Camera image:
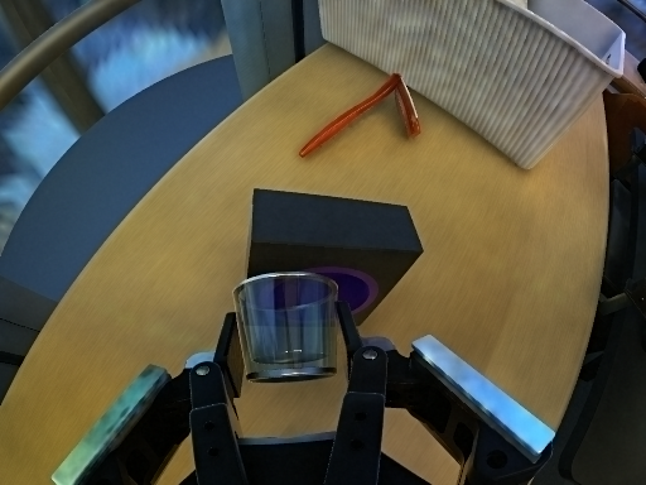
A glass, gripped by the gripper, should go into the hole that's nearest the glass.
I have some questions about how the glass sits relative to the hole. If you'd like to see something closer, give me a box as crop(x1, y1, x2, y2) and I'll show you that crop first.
crop(120, 60, 470, 410)
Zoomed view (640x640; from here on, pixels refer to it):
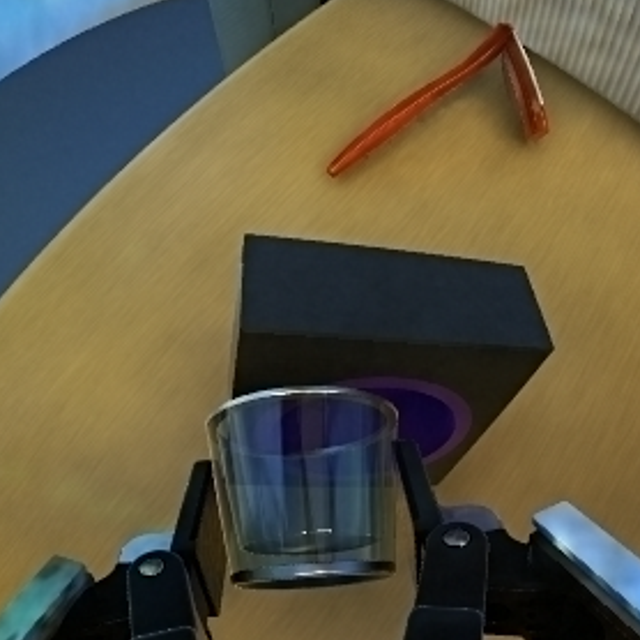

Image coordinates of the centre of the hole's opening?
[363, 437]

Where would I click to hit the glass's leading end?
[301, 424]

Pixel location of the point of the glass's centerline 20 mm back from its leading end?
[307, 500]

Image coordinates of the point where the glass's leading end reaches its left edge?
[207, 431]

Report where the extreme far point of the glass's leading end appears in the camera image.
[308, 452]

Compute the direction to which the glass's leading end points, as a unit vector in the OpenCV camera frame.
[-0.11, -0.87, 0.48]

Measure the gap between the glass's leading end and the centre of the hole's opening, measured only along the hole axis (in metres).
0.0049

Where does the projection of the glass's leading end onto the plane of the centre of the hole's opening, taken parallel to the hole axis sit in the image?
[301, 407]

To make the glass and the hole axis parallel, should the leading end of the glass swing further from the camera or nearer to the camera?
Further

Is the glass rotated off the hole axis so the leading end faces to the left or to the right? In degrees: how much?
0 deg

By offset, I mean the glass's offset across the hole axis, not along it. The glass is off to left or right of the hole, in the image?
Left

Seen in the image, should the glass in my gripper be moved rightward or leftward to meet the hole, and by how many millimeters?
Rightward, 16.3 mm

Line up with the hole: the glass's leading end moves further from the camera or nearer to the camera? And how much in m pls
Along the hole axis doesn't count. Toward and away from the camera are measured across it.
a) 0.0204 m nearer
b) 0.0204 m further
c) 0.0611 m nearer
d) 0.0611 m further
b

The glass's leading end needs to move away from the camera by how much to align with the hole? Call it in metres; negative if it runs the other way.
0.0204

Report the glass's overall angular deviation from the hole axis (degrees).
8
